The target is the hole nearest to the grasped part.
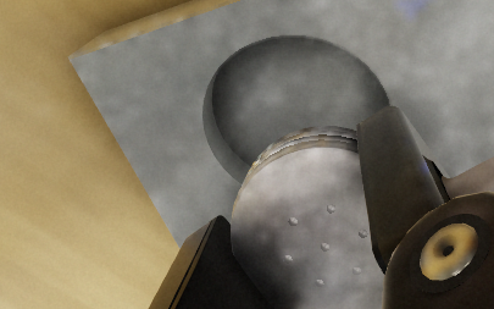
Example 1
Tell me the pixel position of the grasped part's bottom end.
(327, 212)
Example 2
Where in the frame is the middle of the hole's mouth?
(296, 125)
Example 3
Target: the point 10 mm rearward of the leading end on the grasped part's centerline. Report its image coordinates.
(325, 244)
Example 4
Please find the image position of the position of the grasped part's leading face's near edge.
(340, 126)
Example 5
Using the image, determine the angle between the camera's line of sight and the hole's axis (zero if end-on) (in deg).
31°
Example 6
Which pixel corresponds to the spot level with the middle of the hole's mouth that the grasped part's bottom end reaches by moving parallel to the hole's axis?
(331, 169)
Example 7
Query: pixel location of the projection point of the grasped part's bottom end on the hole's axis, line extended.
(287, 164)
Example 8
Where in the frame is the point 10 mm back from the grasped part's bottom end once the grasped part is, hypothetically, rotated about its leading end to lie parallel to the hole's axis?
(324, 257)
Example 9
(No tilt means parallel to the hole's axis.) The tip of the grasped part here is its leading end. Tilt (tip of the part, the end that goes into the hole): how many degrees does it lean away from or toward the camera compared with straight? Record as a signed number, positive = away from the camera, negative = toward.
13°
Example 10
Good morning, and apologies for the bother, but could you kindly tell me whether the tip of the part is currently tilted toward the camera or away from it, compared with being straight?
Away
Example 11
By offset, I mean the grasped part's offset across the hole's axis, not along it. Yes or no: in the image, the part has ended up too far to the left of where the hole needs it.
No
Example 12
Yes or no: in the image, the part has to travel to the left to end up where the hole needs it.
Yes
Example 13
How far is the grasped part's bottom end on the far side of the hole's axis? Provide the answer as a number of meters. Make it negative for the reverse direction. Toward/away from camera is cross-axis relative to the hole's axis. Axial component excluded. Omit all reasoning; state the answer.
0.0086
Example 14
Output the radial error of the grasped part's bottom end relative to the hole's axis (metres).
0.0116 m
